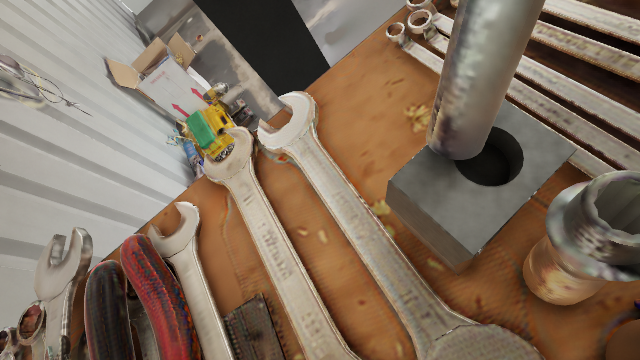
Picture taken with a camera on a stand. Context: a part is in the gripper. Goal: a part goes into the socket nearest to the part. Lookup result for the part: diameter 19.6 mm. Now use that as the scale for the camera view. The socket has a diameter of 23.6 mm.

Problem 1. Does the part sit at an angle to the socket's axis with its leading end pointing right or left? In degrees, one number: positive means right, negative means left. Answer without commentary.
-3
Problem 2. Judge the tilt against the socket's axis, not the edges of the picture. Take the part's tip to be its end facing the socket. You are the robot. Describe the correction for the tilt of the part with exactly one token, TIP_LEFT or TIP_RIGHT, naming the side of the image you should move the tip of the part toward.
TIP_RIGHT
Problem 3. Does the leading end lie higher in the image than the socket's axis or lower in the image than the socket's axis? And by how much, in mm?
Higher, 5.3 mm
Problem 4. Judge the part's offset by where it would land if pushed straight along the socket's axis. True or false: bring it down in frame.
True
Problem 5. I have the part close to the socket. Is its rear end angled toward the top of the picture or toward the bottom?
Top
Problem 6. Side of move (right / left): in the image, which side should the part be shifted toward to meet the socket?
Right
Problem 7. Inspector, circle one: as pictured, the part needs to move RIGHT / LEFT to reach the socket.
Right
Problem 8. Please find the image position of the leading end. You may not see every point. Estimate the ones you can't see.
(454, 139)
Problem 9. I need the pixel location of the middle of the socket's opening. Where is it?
(487, 154)
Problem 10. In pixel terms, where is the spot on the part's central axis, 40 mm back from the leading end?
(490, 31)
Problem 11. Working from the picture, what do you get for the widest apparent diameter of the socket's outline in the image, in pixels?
72 px
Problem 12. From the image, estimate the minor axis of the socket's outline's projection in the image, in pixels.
60 px
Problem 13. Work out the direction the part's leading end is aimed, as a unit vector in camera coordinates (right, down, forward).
[0.08, 0.61, 0.79]
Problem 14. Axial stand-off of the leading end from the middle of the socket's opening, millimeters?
3.4 mm
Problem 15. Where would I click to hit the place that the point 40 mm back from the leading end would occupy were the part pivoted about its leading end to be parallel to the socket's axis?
(492, 66)
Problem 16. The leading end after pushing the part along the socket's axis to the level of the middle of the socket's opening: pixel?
(452, 143)
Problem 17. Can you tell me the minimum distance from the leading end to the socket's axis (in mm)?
12.6 mm
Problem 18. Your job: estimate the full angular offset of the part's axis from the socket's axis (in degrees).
18 deg
